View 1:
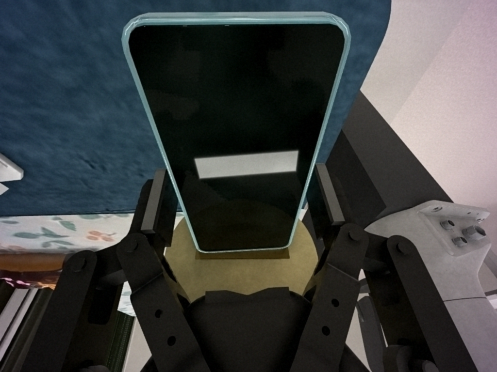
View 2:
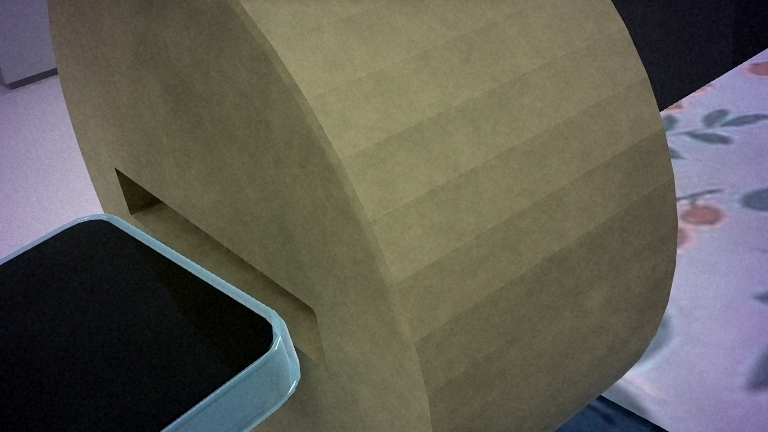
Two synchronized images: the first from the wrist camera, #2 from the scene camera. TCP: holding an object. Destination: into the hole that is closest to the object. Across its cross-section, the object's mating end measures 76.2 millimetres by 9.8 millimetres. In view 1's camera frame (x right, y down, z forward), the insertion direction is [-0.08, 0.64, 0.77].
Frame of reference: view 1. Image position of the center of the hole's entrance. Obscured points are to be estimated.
(243, 251)
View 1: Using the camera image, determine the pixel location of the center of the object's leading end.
(244, 245)
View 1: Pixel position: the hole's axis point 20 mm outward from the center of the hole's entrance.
(244, 241)
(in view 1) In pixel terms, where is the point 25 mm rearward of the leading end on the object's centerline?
(243, 229)
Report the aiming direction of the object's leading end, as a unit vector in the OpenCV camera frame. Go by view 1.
[0.00, 0.69, 0.72]
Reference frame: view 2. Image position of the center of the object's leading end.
(193, 276)
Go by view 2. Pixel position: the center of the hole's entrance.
(203, 253)
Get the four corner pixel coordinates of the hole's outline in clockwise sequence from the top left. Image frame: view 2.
(114, 166), (314, 310), (328, 372), (130, 215)
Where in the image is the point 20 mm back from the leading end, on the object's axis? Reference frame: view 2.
(101, 335)
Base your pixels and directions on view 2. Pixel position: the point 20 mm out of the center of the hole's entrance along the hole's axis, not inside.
(104, 301)
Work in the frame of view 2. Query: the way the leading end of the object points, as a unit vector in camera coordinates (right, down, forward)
[0.71, -0.49, 0.50]
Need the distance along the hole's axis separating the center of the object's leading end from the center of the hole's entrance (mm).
3.0
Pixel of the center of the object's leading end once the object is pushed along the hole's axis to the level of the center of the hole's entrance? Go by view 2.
(207, 269)
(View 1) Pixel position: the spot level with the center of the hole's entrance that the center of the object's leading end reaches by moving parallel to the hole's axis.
(243, 247)
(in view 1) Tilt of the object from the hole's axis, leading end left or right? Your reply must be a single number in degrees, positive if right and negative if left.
5
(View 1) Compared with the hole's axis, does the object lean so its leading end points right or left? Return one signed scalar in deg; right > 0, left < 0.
5
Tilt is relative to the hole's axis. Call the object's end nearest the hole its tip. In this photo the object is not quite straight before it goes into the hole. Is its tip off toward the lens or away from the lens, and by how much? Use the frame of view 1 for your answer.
Toward the lens, 4°
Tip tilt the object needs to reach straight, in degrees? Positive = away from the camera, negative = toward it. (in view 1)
+4°
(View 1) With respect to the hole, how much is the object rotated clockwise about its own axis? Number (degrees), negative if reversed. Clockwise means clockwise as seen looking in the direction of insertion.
-1
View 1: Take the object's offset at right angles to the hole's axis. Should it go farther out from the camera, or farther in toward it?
Farther in toward the camera, 4.2 mm.
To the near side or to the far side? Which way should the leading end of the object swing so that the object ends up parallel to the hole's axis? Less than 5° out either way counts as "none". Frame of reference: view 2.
none
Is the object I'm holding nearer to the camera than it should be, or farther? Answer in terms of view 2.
It's farther than it should be.
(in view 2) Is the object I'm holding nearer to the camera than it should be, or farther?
It's farther than it should be.
